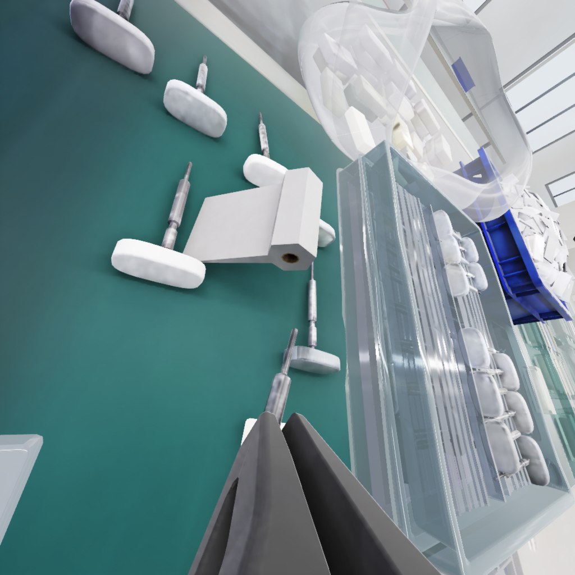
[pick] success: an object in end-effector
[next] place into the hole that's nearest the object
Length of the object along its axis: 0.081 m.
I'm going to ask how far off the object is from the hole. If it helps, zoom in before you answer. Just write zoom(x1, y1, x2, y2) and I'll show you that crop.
zoom(180, 200, 400, 420)
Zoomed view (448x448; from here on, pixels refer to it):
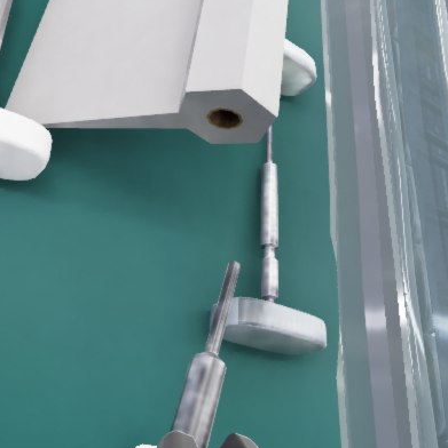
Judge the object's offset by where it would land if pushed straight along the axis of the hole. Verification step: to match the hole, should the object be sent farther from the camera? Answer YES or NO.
YES
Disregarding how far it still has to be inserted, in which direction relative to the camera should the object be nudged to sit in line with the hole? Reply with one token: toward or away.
away
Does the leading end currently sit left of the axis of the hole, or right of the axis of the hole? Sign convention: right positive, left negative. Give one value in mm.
6
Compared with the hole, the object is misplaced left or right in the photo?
Right
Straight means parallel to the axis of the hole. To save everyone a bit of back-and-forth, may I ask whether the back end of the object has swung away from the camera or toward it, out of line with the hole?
Toward
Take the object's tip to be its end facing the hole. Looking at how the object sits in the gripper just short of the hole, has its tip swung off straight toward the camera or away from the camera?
Its tip has swung 13° away from the camera.
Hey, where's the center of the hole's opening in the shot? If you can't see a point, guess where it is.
x=224, y=119
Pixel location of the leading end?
x=235, y=262
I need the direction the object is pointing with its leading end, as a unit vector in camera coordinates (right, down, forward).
[0.24, -0.72, 0.65]
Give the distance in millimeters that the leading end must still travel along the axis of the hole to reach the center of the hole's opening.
33 mm
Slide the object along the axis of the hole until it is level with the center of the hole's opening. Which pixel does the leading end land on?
x=252, y=117
